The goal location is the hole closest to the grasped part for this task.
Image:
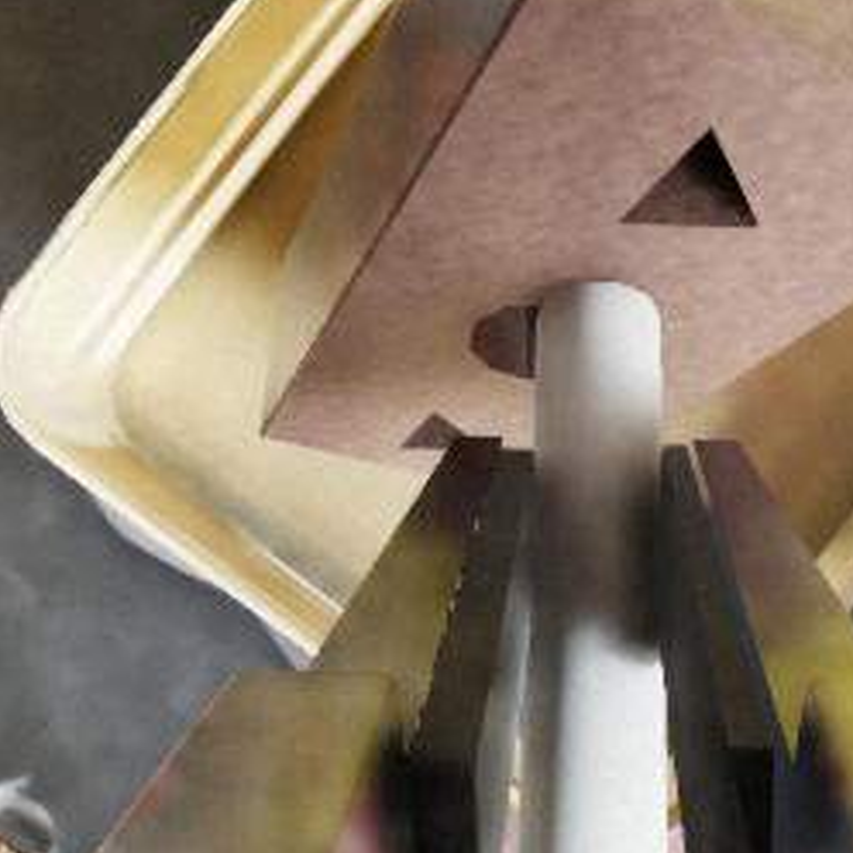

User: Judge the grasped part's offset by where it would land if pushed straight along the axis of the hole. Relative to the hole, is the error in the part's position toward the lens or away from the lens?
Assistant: Toward the lens

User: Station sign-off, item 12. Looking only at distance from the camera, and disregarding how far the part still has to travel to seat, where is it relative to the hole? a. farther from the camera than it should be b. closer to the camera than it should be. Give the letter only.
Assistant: b

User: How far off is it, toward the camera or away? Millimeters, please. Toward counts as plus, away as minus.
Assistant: +6.2 mm

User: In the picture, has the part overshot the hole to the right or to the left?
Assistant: It has overshot to the right.
